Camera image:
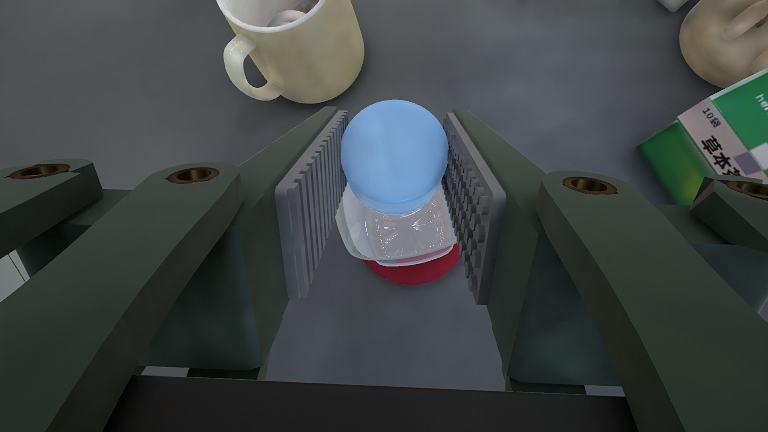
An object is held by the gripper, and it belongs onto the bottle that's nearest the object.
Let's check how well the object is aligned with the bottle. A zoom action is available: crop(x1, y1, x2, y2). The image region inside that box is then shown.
crop(310, 80, 510, 280)
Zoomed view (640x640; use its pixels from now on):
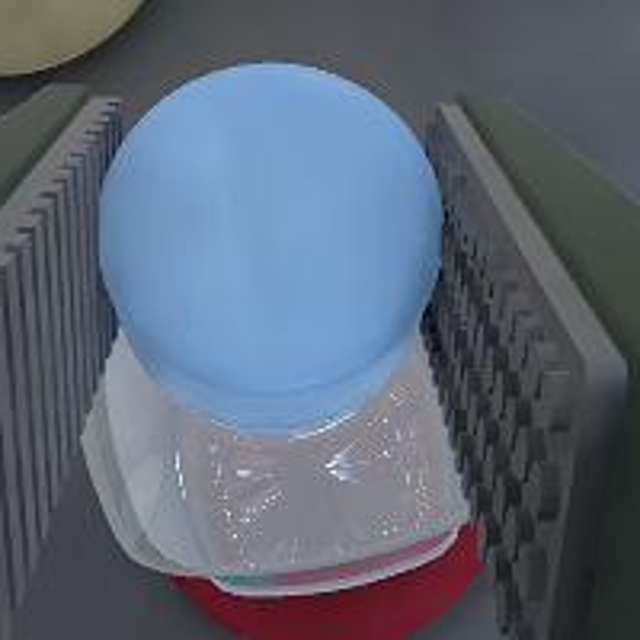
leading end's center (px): (269, 283)
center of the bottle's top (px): (273, 303)
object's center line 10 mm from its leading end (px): (269, 253)
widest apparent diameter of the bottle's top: 293 px
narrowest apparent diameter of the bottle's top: 276 px
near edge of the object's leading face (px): (307, 429)
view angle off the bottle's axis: 16 deg
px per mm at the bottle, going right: 8.7
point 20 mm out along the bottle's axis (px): (259, 248)
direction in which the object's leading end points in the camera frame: [0.03, 0.16, 0.99]
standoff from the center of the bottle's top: 14 mm
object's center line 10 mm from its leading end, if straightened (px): (262, 253)
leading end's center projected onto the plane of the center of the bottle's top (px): (278, 318)

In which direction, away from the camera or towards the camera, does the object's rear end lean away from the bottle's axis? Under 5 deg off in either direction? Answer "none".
none

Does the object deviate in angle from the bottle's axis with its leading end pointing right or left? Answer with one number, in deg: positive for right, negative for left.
-4

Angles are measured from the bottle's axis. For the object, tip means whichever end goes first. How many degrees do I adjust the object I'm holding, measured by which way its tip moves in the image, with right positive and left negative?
4°

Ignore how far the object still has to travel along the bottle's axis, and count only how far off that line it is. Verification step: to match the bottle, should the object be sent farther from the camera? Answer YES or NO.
YES

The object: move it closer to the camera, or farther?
Farther
